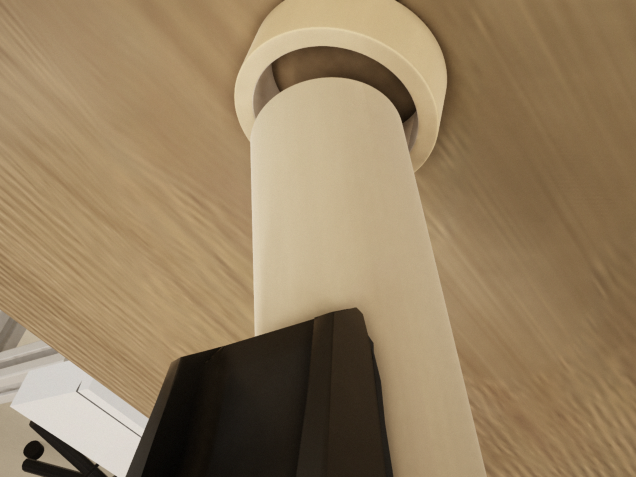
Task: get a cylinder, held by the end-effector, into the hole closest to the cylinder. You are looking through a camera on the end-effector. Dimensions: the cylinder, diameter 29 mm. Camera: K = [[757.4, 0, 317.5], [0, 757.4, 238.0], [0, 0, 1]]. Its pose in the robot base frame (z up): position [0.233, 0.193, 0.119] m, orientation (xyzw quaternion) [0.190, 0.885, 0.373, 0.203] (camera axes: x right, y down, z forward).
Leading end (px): (326, 140)
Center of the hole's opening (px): (333, 118)
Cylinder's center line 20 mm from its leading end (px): (336, 214)
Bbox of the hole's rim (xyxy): [252, 47, 417, 180]
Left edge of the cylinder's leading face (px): (251, 129)
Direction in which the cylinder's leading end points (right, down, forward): [-0.07, -0.72, 0.69]
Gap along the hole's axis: 6.5 mm
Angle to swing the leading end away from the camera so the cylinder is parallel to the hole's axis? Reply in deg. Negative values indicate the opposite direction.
-6
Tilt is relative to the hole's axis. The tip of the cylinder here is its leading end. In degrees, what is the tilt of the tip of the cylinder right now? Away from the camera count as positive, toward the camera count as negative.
+6°
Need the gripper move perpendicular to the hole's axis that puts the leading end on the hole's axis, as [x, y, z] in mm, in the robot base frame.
[0.0, 0.0, 0.0]
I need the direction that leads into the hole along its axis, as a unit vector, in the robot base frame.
[0.00, 0.00, -1.00]
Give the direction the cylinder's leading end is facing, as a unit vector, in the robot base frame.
[0.27, -0.11, -0.96]
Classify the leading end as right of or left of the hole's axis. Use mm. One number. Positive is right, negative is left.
0.0
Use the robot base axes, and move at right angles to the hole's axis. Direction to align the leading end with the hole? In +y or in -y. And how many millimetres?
0.0 mm
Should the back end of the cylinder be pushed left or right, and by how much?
Left, 16°
